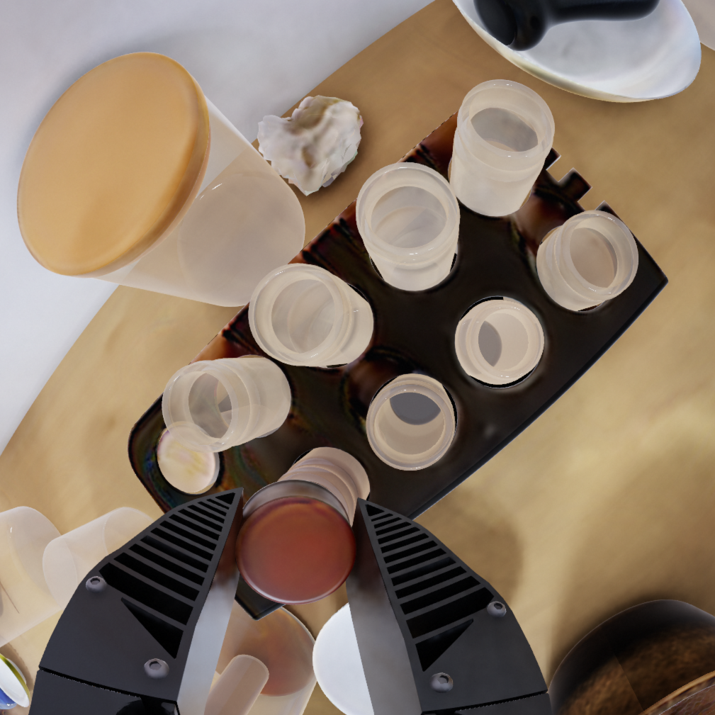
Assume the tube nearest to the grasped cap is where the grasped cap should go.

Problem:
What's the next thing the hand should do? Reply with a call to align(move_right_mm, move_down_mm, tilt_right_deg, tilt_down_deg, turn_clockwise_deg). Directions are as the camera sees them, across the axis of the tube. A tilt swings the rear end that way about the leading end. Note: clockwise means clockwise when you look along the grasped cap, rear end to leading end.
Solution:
align(-0.2, -0.4, -19, 3, 0)
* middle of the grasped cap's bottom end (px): (293, 532)
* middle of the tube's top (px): (306, 515)
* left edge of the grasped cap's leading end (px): (237, 531)
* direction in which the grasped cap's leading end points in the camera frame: [-0.07, 0.01, 1.00]
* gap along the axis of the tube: 13 mm
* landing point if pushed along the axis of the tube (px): (306, 516)
